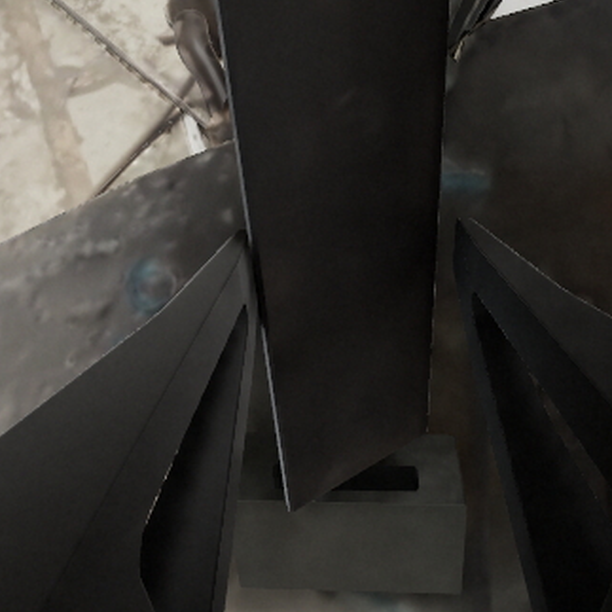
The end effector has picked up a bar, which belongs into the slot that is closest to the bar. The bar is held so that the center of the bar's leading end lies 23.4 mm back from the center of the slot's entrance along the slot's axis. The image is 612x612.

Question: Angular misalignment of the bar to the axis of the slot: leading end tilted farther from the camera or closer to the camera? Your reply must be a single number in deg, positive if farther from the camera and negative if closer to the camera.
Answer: +6

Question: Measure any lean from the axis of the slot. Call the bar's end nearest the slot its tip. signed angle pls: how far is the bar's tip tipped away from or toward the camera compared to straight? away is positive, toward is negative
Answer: +6°

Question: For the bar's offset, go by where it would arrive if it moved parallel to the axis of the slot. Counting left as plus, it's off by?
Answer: -4.9 mm

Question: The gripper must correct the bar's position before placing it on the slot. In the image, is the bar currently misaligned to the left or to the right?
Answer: To the right

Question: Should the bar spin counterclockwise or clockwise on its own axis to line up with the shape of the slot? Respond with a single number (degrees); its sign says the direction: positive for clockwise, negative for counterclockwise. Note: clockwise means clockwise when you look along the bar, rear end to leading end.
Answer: +29

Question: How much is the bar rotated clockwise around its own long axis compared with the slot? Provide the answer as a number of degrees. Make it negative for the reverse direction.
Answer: -29

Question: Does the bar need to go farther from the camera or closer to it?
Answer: Farther from the camera, by 11.8 mm.

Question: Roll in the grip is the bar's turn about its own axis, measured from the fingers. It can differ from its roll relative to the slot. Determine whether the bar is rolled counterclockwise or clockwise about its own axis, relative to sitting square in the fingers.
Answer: counterclockwise
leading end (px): (360, 464)
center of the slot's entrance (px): (344, 477)
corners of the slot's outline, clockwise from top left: (273, 463), (417, 466), (419, 491), (269, 488)
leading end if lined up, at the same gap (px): (341, 425)
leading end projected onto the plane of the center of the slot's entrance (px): (362, 518)
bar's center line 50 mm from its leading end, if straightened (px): (354, 326)
